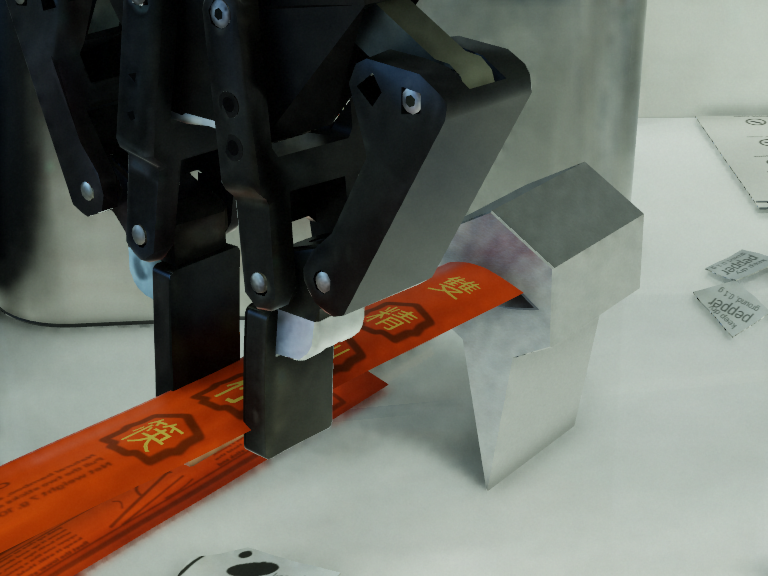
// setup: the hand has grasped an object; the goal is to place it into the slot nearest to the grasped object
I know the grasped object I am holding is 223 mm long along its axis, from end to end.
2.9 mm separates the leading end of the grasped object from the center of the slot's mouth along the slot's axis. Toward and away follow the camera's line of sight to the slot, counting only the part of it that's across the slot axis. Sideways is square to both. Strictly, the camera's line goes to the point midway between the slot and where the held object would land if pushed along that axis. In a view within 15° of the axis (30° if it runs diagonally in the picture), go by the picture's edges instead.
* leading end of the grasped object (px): [486, 276]
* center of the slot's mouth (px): [489, 290]
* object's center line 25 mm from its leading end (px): [428, 304]
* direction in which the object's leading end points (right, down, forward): [0.66, -0.30, 0.69]
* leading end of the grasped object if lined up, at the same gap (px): [483, 293]
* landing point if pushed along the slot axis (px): [492, 272]

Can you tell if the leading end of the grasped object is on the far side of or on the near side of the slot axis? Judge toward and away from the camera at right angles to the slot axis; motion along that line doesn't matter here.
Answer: near side

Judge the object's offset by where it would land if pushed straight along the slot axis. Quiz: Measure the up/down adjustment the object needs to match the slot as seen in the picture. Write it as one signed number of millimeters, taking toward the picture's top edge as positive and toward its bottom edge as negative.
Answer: -3.8 mm

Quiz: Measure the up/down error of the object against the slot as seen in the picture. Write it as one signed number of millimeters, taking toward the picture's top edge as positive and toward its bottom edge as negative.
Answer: +3.8 mm

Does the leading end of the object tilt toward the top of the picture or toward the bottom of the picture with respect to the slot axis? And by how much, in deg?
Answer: 3° down

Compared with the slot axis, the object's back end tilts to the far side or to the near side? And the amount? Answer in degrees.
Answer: 2° to the far side

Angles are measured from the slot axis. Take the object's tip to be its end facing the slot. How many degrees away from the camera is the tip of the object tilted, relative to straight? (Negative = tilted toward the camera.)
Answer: -2°
